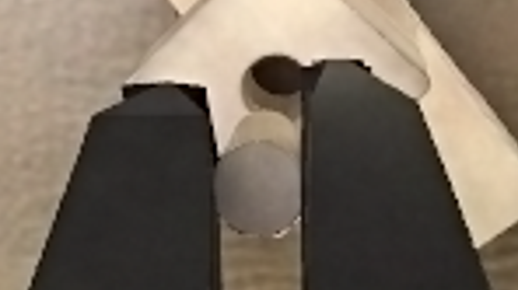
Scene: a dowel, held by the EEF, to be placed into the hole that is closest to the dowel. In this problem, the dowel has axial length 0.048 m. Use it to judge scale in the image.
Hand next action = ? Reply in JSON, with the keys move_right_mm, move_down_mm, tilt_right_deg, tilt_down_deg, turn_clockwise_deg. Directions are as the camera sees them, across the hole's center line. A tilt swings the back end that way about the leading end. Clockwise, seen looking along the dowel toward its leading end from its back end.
{"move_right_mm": 1.3, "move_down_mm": -6.4, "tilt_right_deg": -2, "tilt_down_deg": 9, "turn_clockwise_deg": 0}
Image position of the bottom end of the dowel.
(265, 146)
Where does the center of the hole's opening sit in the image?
(276, 90)
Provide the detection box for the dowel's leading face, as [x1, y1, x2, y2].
[230, 110, 301, 183]
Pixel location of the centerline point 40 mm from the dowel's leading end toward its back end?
(259, 180)
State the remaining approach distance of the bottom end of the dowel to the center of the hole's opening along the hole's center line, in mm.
Can't tell exactly from nearly end-on: roughly 0 to 10 mm. A look from the side would settle it.
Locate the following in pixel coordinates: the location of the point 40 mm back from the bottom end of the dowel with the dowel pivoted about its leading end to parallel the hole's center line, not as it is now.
(249, 243)
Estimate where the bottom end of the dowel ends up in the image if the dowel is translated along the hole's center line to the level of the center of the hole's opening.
(266, 138)
